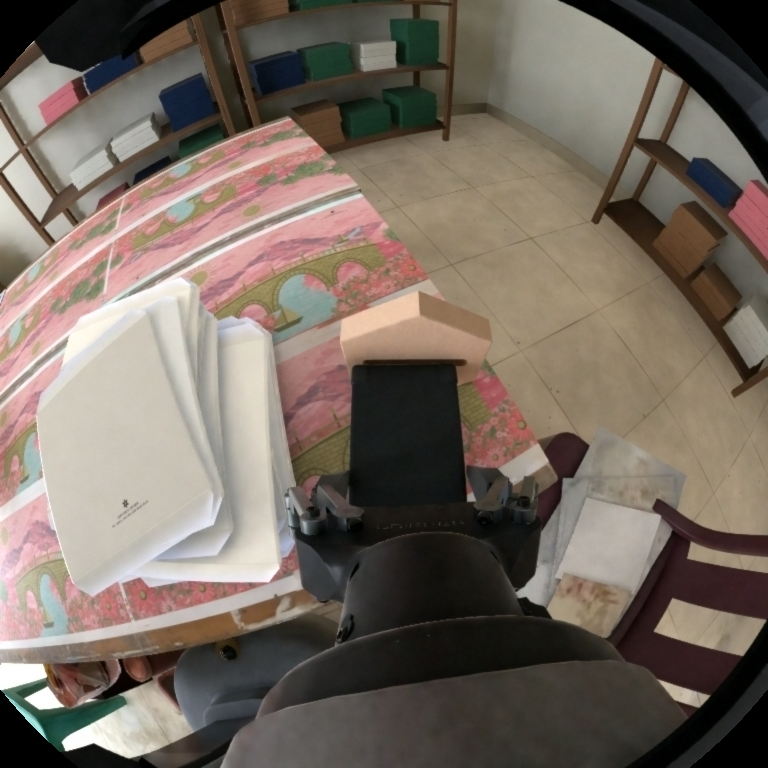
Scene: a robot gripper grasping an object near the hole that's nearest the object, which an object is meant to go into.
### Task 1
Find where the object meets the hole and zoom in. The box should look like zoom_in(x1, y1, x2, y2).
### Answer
zoom_in(270, 320, 480, 530)
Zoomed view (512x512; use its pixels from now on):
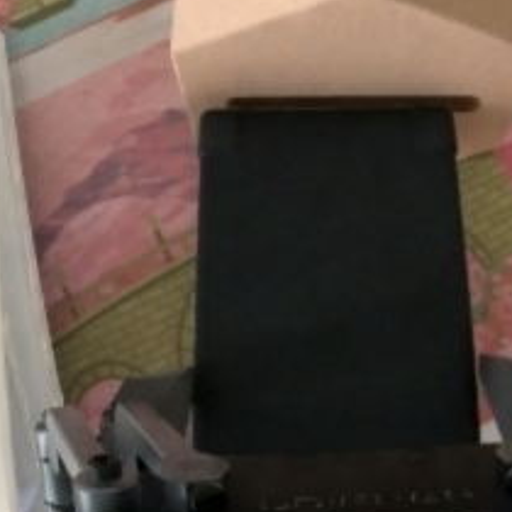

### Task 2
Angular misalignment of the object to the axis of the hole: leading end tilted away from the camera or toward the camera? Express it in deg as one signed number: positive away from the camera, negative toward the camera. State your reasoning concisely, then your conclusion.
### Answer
If it were straight, the object would be seen about 62° from end-on
It's seen about 60° from end-on
Its rear end leans 62 - 60 = 2° toward the camera, so its leading end points away from the camera
Answer: 2

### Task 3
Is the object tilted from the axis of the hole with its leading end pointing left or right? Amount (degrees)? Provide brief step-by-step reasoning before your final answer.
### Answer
Leading end at (326, 108)
50 mm back along its center line: (331, 258)
If it were straight, that would be at (328, 260)
The difference has a component of 3.8 px right
At about 3.43 px/mm, that's 3.8 / 3.43 = 1.1 mm
Its rear end leans asin(1.1 / 50) = 1° that way, so its leading end points left
Answer: 1° left

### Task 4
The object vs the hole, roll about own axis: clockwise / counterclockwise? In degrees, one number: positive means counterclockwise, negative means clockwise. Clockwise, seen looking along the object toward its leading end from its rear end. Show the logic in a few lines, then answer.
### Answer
Across its leading end, its midline runs from (202, 111) to (448, 106)
Matched to the hole, that would run from (203, 112) to (448, 106)
So it's rolled about 0°
Answer: 0

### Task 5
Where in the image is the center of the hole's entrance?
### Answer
(354, 104)

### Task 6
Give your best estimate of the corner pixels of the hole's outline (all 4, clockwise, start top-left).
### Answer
(223, 96), (484, 95), (477, 112), (227, 113)

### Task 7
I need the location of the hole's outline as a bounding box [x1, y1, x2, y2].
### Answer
[223, 95, 484, 113]

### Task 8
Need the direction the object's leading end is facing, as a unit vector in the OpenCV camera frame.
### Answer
[-0.01, -0.89, 0.45]

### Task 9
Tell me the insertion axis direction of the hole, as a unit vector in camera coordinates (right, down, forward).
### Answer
[0.01, -0.91, 0.42]

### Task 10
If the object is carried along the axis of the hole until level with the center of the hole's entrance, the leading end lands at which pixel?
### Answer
(326, 104)
